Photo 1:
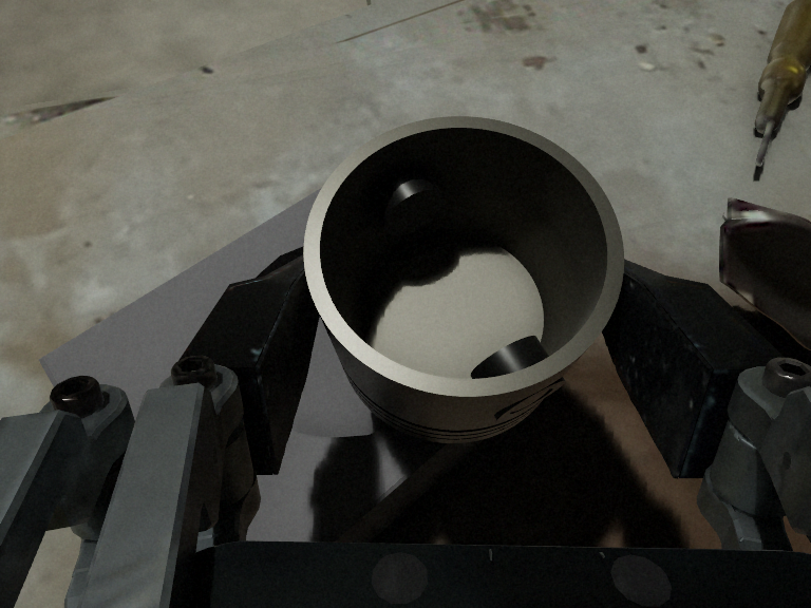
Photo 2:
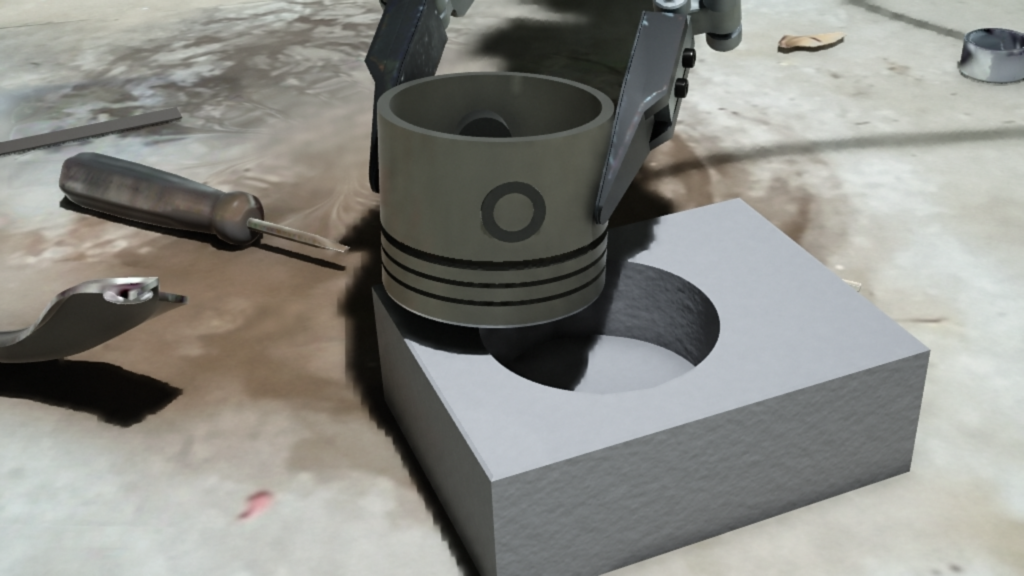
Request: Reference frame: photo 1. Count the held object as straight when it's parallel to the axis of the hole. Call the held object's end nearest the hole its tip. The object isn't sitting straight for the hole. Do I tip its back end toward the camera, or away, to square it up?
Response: Away
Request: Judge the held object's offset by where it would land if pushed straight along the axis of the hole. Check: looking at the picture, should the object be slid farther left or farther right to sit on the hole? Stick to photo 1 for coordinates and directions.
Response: Farther left
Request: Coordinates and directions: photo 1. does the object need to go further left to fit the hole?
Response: yes
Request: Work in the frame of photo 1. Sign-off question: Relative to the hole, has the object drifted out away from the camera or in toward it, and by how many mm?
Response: In toward the camera, 6.1 mm
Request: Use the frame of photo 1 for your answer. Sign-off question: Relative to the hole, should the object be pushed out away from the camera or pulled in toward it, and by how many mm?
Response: Out away from the camera, 6.1 mm
